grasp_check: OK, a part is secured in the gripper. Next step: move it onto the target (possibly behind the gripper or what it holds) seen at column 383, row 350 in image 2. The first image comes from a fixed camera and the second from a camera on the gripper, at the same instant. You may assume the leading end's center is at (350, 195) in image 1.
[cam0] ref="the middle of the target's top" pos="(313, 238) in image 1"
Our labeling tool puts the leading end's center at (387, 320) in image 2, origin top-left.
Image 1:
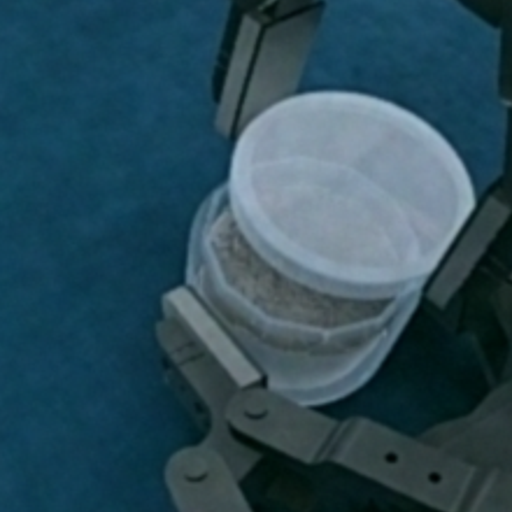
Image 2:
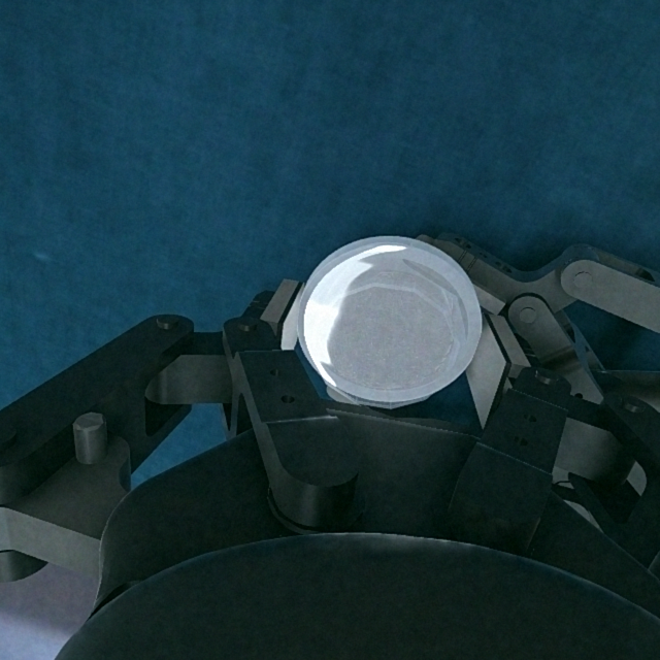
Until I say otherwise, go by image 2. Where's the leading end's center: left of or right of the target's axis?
right
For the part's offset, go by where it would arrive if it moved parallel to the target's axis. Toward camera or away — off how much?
15 mm toward the camera.
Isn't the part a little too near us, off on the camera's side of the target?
Yes
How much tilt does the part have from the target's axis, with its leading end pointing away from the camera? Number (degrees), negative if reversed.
-1
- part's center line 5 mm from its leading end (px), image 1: (355, 183)
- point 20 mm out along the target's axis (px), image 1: (332, 185)
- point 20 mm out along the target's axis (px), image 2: (380, 383)
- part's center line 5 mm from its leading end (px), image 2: (386, 328)
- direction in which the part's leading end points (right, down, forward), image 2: [0.13, -0.52, 0.84]
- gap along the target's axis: 4 mm
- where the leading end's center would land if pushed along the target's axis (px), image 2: (387, 315)
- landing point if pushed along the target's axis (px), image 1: (346, 205)
